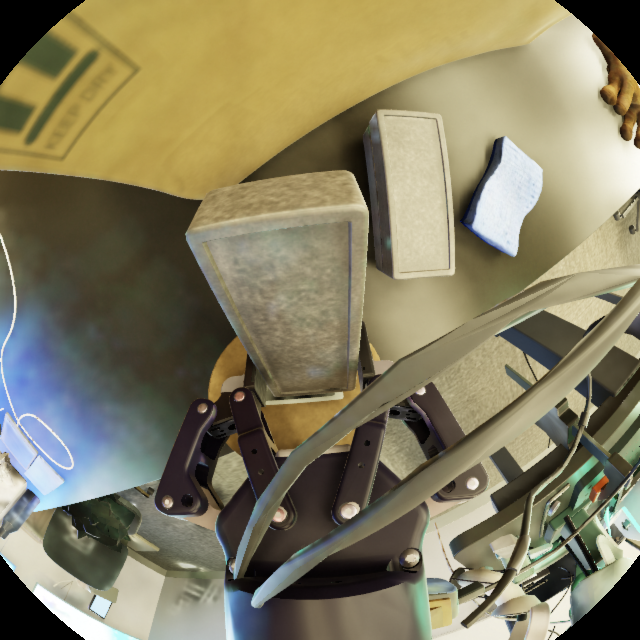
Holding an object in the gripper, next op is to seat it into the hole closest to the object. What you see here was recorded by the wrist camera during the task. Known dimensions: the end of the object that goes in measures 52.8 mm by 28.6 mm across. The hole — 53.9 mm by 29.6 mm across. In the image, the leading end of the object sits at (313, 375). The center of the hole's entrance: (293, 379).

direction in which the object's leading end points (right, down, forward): [0.08, 0.59, 0.81]
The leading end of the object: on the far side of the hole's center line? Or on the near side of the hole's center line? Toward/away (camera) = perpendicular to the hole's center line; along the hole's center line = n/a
near side
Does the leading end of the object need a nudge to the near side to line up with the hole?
no
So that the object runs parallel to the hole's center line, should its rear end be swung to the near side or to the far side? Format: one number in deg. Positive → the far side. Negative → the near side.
+4
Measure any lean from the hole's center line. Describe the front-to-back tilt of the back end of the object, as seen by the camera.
Leaning toward the camera
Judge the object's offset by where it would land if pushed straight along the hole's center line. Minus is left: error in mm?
14 mm
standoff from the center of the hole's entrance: 5 mm
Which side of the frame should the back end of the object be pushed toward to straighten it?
Right
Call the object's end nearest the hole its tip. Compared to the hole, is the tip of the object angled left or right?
Right.
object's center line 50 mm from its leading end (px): (303, 334)
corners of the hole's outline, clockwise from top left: (256, 364), (330, 357), (334, 395), (254, 401)
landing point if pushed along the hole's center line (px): (313, 379)
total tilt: 5°
